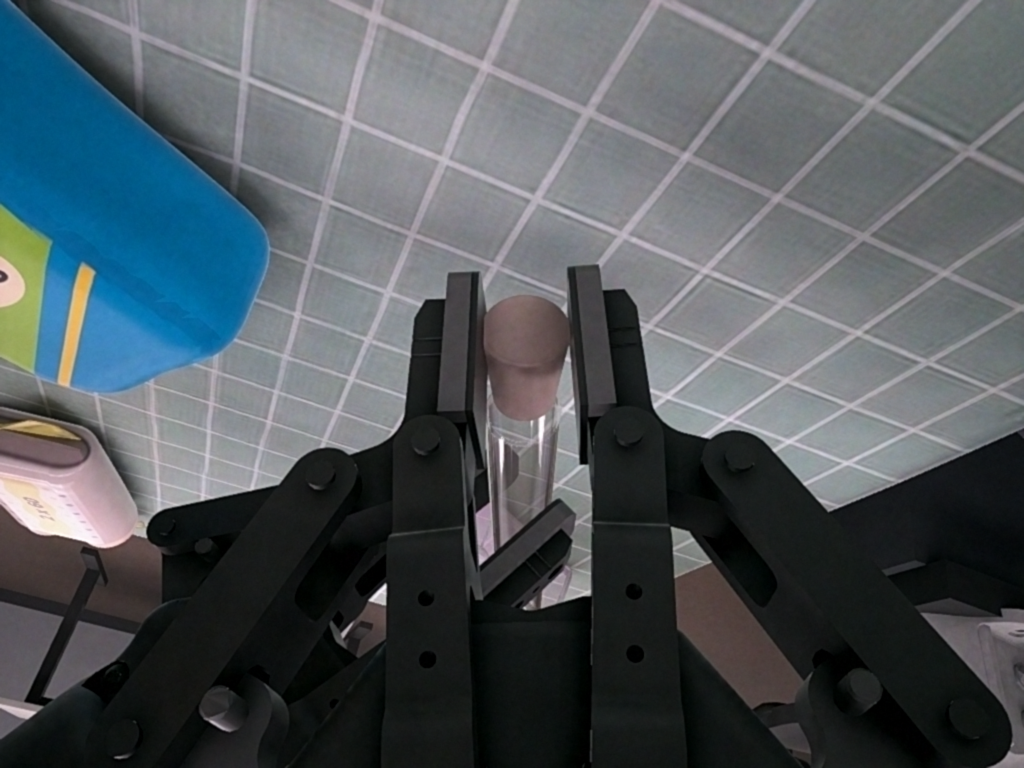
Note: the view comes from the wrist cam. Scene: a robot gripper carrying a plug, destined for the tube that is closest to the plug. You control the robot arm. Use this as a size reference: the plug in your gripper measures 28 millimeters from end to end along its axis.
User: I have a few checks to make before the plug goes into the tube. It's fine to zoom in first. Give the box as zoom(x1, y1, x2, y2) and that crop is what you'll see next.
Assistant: zoom(430, 300, 630, 500)
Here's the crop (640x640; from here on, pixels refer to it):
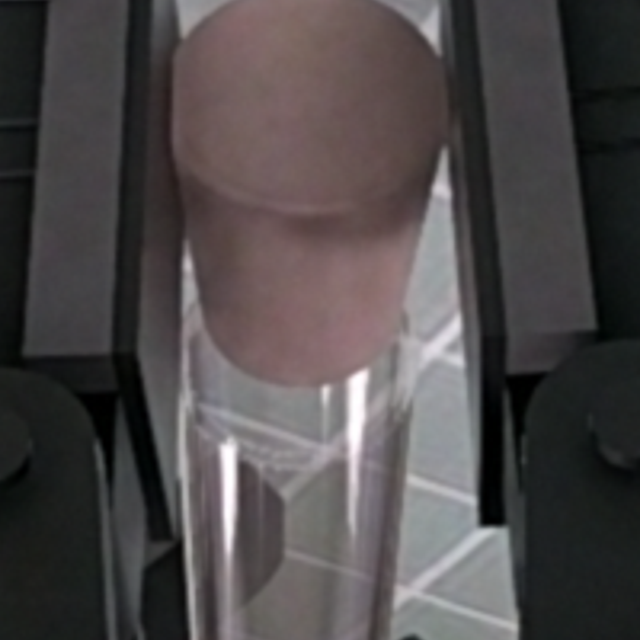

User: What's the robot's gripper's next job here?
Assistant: Move the plug 2.8 mm nearer to the camera. Then push it straight in.

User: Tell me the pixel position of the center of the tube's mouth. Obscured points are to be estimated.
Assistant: (296, 352)

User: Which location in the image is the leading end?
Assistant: (300, 305)

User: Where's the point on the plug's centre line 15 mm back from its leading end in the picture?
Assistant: (303, 196)

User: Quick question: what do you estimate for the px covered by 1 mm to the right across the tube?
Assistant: 13.0

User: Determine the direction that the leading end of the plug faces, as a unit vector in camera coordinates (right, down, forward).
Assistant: [0.00, 0.53, 0.85]

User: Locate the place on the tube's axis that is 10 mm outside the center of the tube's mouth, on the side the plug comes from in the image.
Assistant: (297, 285)

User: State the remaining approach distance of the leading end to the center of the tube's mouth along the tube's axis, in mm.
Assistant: 2.5 mm

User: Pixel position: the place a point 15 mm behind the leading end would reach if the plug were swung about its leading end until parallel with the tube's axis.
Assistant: (303, 198)

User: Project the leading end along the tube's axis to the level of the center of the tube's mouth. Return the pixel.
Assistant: (300, 321)

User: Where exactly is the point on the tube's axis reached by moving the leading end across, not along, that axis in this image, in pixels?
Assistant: (296, 336)
